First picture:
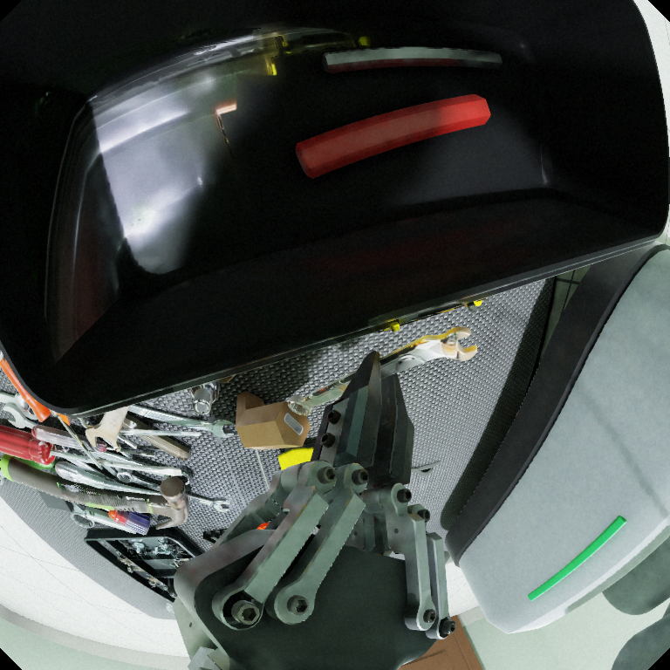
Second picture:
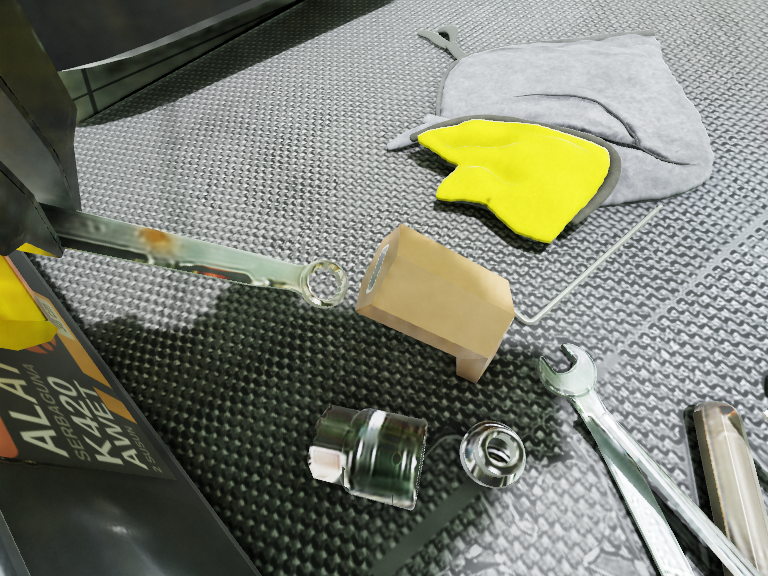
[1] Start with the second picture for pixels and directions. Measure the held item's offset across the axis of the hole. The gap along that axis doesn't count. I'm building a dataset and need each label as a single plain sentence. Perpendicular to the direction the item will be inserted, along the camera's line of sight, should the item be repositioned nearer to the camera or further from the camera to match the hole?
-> It should be repositioned nearer to the camera.
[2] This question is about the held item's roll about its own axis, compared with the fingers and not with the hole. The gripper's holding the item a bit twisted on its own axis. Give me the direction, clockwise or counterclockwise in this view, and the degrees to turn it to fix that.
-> Counterclockwise, 4.7°
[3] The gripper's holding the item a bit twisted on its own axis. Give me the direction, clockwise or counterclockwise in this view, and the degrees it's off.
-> Clockwise, 4.7°
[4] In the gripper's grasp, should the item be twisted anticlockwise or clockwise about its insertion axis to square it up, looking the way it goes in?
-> Anticlockwise
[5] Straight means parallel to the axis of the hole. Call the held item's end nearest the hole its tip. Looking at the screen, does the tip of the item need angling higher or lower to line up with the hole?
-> Lower
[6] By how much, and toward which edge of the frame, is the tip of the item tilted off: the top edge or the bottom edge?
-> 9.9° toward the top edge
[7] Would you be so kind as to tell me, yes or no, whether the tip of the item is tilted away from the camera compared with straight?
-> Yes
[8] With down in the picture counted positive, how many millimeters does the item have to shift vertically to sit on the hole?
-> -10.9 mm
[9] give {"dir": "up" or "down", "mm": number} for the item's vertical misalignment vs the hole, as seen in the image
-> {"dir": "down", "mm": 10.9}
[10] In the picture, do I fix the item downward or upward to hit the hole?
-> Fix it upward in the picture.
